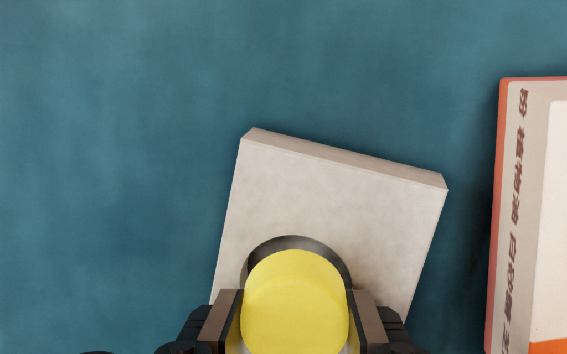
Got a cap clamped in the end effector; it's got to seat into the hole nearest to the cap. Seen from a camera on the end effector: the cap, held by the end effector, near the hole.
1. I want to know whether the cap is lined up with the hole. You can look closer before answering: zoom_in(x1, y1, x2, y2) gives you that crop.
zoom_in(220, 154, 420, 354)
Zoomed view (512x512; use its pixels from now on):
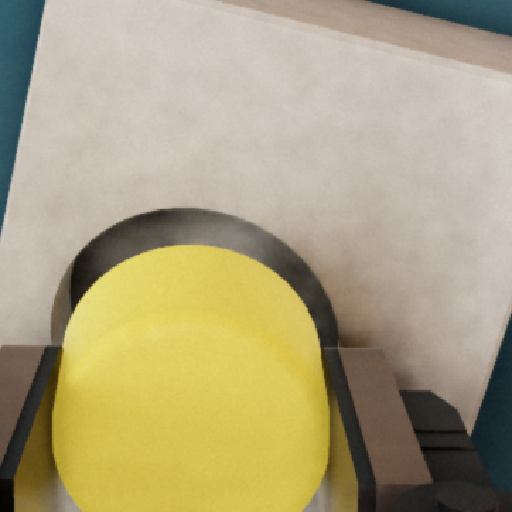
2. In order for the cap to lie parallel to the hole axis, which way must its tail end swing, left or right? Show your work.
Leading end at (191, 362)
10 mm back along its center line: (190, 407)
If it were straight, that would be at (178, 406)
The difference has a component of 12.2 px right
At about 8.92 px/mm, that's 12.2 / 8.92 = 1.4 mm
Its tail end leans asin(1.4 / 10) = 8° that way, so its leading end points left
Answer: left
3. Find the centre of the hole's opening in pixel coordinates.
(192, 343)
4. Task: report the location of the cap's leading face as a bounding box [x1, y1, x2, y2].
[63, 244, 320, 474]
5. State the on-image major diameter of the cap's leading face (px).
259 px
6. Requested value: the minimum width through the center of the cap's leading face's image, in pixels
230 px
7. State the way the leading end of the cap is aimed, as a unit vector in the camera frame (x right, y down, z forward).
[0.02, -0.29, 0.96]
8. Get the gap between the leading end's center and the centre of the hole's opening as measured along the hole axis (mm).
3.4 mm
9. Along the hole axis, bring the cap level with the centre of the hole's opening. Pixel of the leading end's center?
(195, 348)
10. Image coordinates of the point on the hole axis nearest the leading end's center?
(188, 357)
